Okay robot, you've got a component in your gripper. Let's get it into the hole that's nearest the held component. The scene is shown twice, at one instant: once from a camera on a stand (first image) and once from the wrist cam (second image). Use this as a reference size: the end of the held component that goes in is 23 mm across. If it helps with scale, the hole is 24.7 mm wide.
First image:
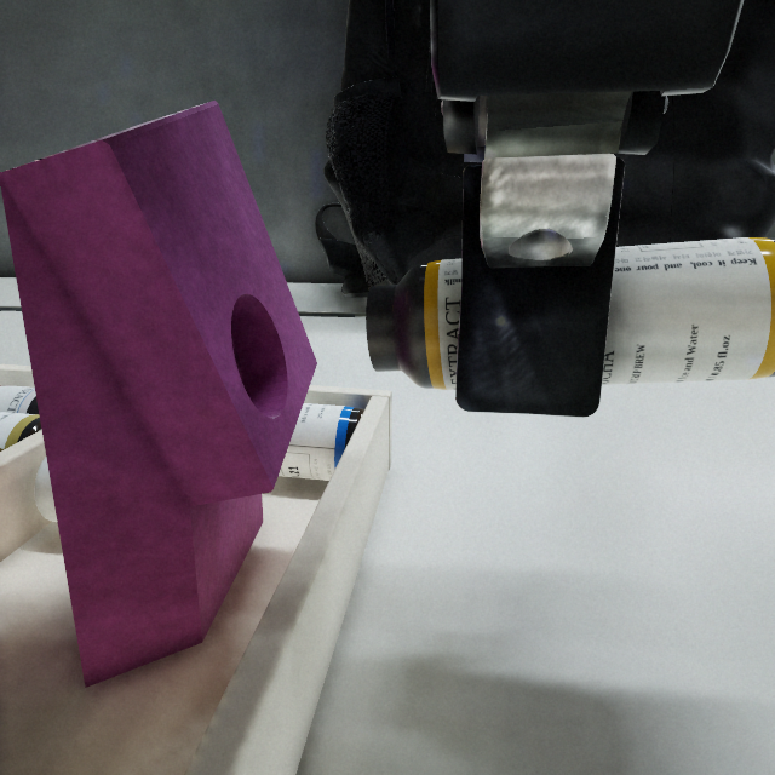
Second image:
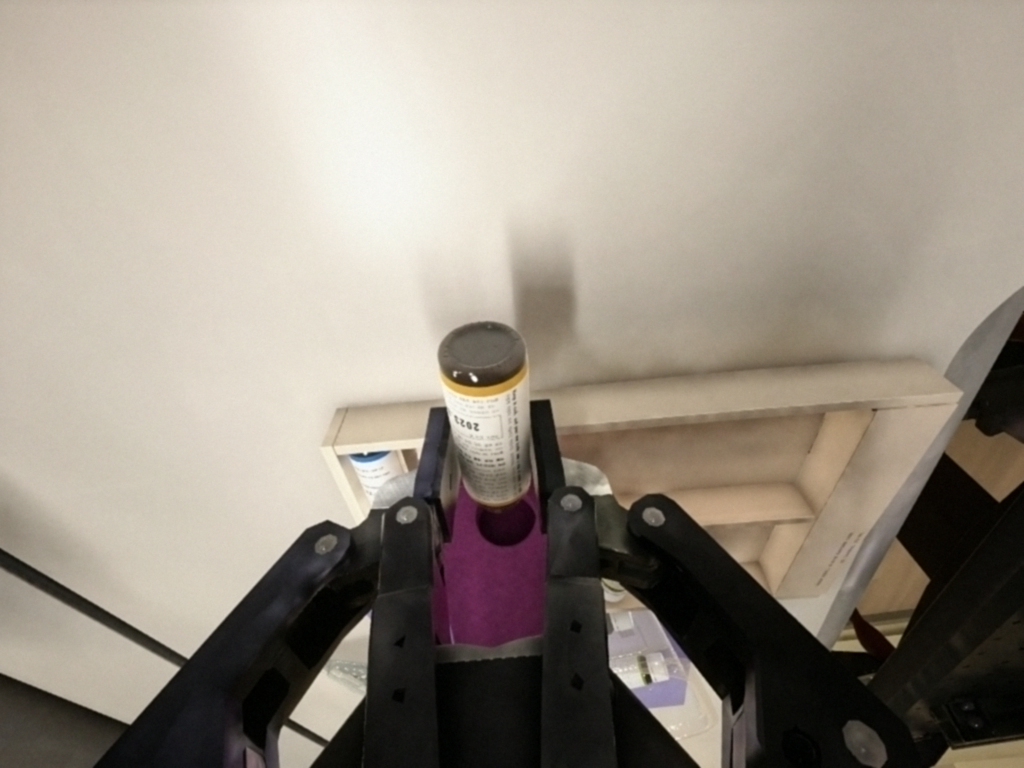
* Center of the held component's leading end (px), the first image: (375, 329)
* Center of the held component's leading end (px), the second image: (499, 493)
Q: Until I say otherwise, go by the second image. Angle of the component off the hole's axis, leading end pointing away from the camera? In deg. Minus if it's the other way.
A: -8.5
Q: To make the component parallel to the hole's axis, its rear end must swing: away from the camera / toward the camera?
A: Toward
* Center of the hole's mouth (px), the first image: (262, 356)
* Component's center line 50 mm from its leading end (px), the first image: (659, 313)
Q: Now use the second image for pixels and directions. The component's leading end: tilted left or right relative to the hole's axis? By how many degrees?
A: Left, 4.2 degrees
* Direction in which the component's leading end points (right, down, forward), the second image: [0.05, 0.71, 0.70]
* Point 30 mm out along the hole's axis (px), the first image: (410, 322)
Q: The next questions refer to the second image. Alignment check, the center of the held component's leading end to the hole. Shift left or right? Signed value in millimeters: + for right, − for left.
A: 0.1
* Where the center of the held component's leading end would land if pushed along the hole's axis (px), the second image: (505, 515)
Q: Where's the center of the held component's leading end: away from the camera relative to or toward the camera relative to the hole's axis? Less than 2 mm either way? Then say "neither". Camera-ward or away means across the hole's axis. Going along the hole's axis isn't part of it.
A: neither
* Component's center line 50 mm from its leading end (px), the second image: (487, 398)
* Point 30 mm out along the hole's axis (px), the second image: (497, 485)
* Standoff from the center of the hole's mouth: 23.2 mm
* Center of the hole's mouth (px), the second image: (505, 515)
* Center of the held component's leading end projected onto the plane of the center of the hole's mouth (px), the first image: (261, 355)
